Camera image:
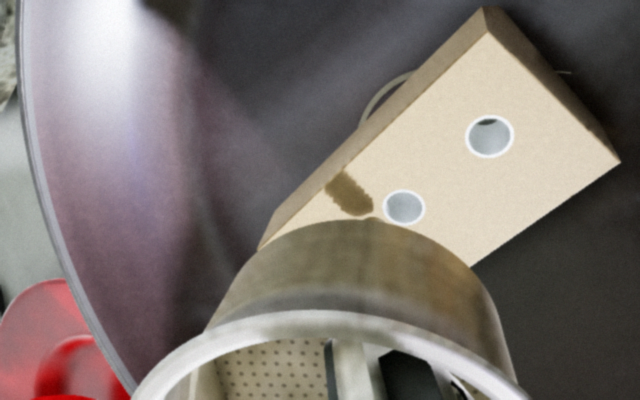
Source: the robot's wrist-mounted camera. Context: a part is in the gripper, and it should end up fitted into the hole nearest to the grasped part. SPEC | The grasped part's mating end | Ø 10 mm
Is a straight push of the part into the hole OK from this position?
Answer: Not yet. Swing the part's tail end 10° to the far side, pivoting on its leading end. Move the part 8.0 mm right and 6.3 mm to the near side. Then guide it straight in.
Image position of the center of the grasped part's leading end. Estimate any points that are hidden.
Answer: (372,231)
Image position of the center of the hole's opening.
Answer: (403,207)
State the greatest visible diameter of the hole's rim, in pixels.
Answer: 37 px
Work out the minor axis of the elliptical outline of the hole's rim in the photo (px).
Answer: 30 px
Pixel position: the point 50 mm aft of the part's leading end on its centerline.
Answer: (359,329)
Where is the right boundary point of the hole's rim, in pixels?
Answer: (422,210)
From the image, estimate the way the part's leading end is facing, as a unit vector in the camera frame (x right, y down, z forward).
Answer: [0.14, -0.38, 0.91]
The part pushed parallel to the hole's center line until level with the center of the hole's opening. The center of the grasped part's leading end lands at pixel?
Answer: (375,220)
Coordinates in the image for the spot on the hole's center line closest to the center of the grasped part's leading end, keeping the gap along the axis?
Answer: (402,219)
